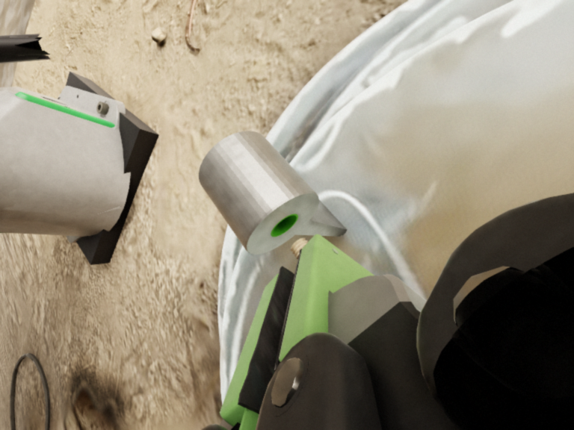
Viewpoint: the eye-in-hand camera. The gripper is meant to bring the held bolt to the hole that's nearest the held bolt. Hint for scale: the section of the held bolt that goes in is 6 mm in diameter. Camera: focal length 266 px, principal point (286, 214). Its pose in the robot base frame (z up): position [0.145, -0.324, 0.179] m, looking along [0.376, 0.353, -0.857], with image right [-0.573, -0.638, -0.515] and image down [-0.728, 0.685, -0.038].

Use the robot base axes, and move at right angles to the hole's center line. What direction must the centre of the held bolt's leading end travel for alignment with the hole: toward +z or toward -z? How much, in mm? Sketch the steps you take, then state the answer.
Move to the right ≈ 0.3 mm, along [0.02, -0.91, -0.41]
Move away from the viewer ≈ -4.3 mm, along [-0.01, 0.41, -0.91]
z: 0.3 × -0.41 + -4.3 × -0.91 = 3.8 mm
=> 3.8 mm +z
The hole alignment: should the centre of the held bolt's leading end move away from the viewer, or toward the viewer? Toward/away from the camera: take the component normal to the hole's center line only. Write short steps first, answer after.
Leading end at (297, 243), hole at (284, 225)
Gap along the axis ≈ 5.4 mm
Pushed straight in, it lands at (287, 230)
Its miss has a component of 5.0 px away from the viewer
Scale that way ≈ 1.18 px/mm
Offset = 5.0 / 1.18 = 4.2 mm
=> toward
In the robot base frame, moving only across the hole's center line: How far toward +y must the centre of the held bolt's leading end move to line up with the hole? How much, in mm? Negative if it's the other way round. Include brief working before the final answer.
Move to the right ≈ 0.3 mm, along [0.02, -0.91, -0.41]
Move away from the viewer ≈ -4.3 mm, along [-0.01, 0.41, -0.91]
y: 0.3 × -0.91 + -4.3 × 0.41 = -2.0 mm
=> -2.0
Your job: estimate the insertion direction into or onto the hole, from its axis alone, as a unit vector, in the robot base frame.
[1.00, 0.02, 0.00]
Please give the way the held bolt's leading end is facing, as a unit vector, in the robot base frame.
[1.00, 0.03, -0.05]
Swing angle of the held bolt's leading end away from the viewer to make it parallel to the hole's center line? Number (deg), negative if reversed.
-3
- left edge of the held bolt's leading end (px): (289, 249)
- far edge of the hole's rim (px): (287, 229)
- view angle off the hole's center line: 69°
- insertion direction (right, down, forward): [-0.59, -0.71, 0.38]
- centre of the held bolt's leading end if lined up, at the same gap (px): (295, 239)
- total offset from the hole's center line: 4.3 mm
